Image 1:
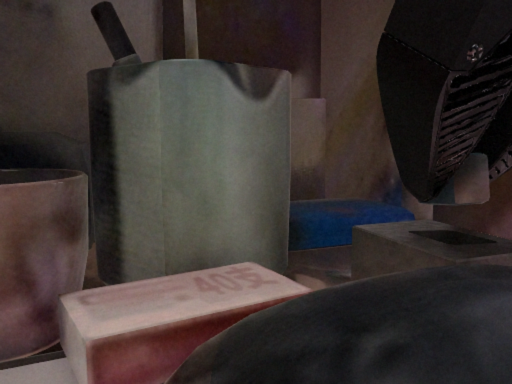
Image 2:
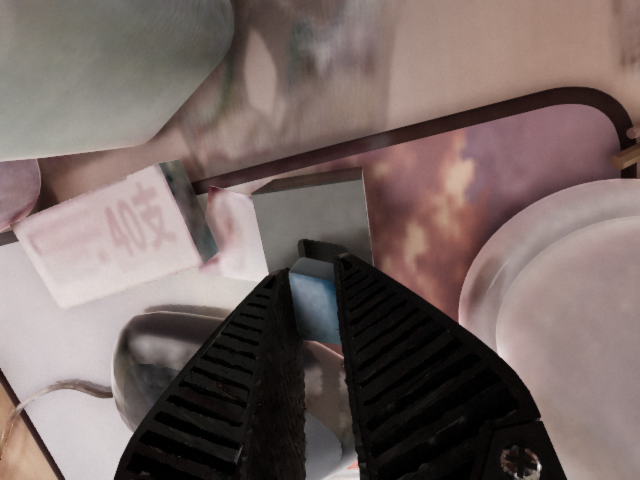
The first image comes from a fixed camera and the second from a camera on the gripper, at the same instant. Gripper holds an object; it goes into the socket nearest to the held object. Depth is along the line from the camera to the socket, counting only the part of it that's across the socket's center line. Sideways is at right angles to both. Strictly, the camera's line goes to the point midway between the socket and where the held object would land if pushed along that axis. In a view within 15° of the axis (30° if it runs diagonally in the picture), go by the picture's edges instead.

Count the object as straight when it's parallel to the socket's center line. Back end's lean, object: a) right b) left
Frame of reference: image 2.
b
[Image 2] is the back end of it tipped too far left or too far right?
left
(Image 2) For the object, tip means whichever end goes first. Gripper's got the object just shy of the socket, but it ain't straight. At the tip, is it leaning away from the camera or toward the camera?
Away
